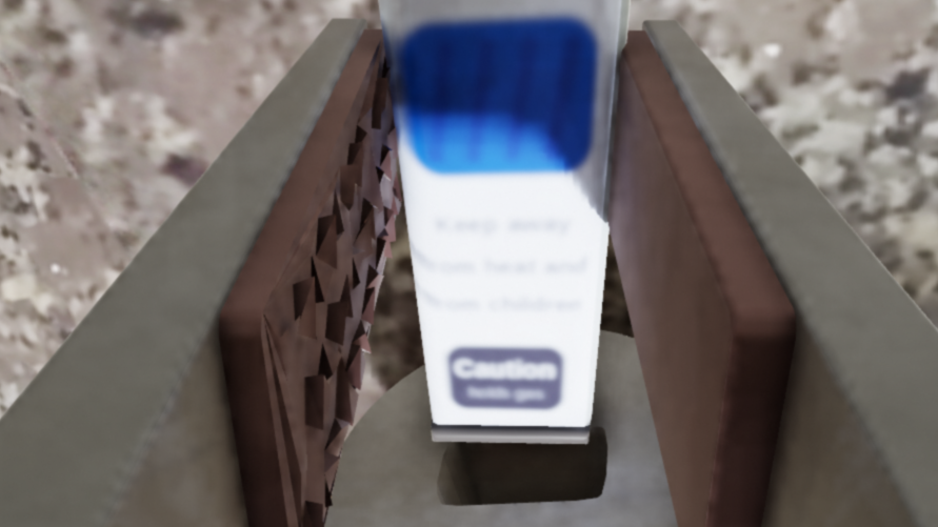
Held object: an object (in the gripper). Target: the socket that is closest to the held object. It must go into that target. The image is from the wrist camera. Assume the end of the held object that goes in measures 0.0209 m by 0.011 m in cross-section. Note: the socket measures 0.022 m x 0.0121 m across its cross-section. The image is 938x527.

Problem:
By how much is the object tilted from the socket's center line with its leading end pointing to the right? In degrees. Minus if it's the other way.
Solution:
-12
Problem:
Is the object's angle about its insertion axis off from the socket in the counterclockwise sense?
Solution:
Yes.
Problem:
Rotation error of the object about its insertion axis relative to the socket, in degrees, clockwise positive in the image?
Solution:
-6
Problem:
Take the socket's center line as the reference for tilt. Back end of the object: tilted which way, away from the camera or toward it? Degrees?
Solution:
Toward the camera, 3°
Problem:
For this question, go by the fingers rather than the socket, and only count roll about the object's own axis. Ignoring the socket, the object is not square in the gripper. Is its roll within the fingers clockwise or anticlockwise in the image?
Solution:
Clockwise
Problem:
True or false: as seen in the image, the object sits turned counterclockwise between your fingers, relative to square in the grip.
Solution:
False
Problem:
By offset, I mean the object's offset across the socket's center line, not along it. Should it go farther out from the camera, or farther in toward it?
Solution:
Farther in toward the camera, 5.1 mm.
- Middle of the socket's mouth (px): [522, 464]
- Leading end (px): [510, 415]
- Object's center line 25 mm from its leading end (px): [513, 261]
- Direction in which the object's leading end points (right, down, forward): [-0.03, 0.79, 0.62]
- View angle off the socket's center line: 42°
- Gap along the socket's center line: 4.1 mm
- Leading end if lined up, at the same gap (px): [515, 443]
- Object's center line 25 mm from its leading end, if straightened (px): [465, 263]
